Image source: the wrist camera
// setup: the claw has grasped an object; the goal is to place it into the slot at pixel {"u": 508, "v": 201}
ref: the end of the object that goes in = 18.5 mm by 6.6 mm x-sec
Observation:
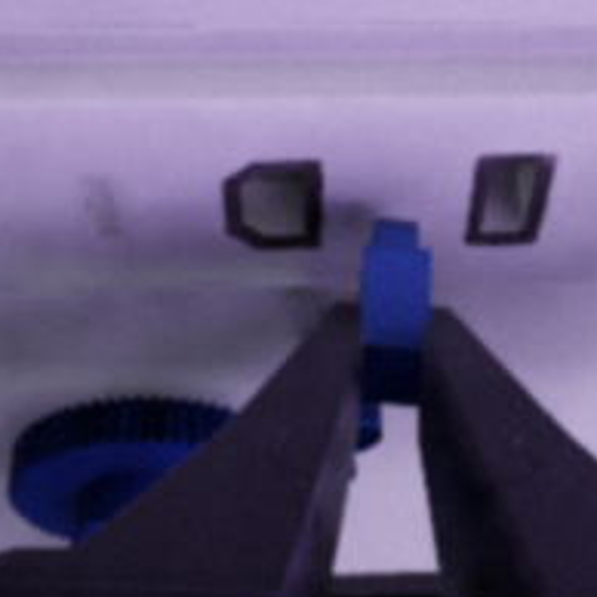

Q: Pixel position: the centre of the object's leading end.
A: [390, 271]
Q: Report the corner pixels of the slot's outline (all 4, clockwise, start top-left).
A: [492, 164], [540, 164], [523, 236], [478, 237]
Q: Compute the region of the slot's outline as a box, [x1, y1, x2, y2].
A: [478, 164, 540, 237]
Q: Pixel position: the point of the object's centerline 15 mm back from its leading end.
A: [390, 328]
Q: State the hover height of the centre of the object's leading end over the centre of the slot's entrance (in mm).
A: 11.1
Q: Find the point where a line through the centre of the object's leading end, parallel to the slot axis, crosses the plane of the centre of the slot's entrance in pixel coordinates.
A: [386, 212]
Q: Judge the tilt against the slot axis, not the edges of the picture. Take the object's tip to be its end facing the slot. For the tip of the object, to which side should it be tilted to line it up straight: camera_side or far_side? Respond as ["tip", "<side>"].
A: ["tip", "camera_side"]
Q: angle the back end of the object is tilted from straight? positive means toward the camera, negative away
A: +24.1°
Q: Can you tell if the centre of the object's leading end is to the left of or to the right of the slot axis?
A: Left
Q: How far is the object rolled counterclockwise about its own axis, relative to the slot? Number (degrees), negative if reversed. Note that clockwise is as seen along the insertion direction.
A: -3.4
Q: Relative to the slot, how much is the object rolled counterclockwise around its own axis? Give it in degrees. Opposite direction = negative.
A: -3.4
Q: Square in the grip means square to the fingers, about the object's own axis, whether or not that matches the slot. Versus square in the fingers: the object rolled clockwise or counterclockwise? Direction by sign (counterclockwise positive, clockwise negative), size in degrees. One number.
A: -2.6
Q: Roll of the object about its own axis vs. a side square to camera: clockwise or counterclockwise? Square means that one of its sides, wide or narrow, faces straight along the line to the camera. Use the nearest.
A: Clockwise
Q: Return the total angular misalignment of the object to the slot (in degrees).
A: 24.1
